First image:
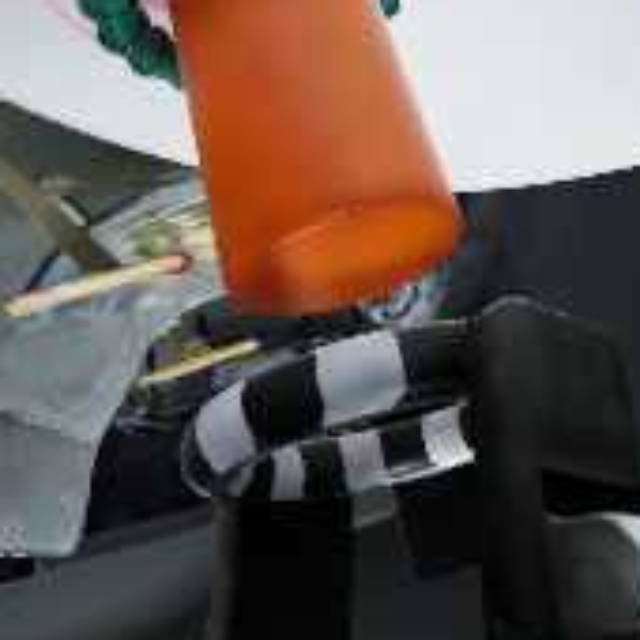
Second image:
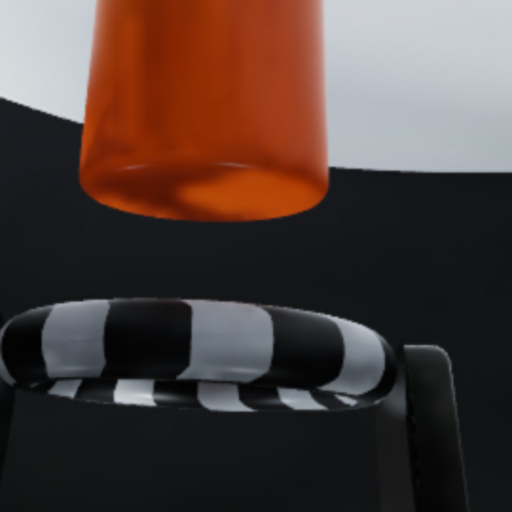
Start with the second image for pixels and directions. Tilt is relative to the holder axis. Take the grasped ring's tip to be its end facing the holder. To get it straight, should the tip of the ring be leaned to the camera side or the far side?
Lean it 5° to the camera side.
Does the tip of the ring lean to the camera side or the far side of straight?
It leans to the far side, by 5°.
